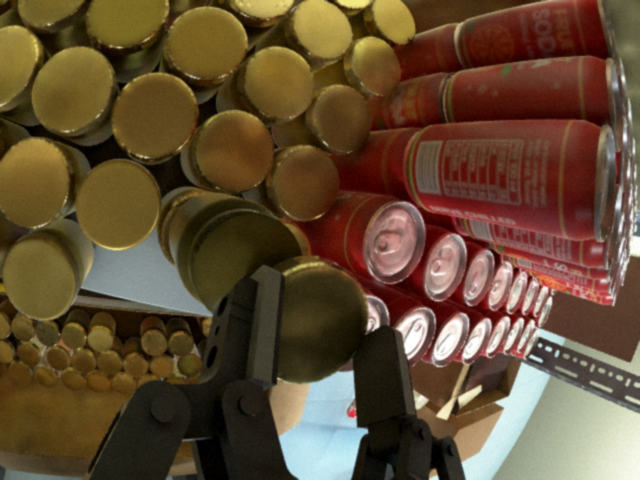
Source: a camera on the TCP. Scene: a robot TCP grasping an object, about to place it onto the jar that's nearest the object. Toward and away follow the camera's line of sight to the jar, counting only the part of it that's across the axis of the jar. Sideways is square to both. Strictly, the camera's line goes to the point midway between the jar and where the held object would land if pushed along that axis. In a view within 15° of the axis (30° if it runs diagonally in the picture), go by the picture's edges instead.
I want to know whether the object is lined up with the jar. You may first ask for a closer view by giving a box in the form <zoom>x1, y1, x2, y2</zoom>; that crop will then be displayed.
<zoom>120, 160, 390, 430</zoom>
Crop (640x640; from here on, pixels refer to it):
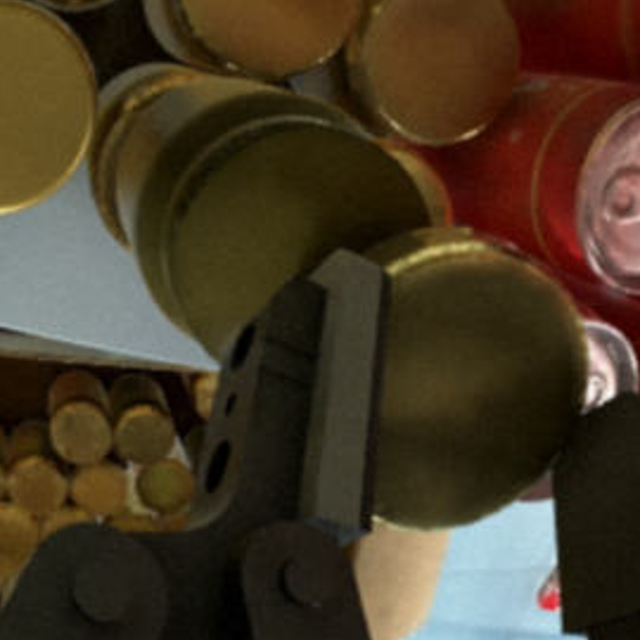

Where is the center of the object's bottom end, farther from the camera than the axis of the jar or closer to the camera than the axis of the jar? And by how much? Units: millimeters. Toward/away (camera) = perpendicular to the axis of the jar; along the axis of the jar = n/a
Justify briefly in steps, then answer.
Leading end at (434, 376), jar at (311, 265)
Gap along the axis ≈ 7.0 mm
Pushed straight on, it lands at (415, 360)
Its miss has a component of 140.6 px farther from the camera
Scale that way ≈ 5.2 px/mm
Offset = 140.6 / 5.2 = 27.0 mm
So: Farther, 27.0 mm

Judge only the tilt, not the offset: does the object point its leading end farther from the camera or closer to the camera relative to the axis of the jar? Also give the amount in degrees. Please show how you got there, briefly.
Leading end at (434, 376)
10 mm back along its center line: (459, 398)
If it were straight, that would be at (464, 401)
The difference has a component of 5.4 px closer to the camera
At about 4.85 px/mm, that's 5.4 / 4.85 = 1.1 mm
Its back end leans asin(1.1 / 10) = 6° that way, so its leading end points farther from the camera
So: Farther, 6°
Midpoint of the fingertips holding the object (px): (484, 385)
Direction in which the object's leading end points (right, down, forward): [-0.43, -0.13, 0.89]
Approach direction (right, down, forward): [-0.51, -0.19, 0.84]
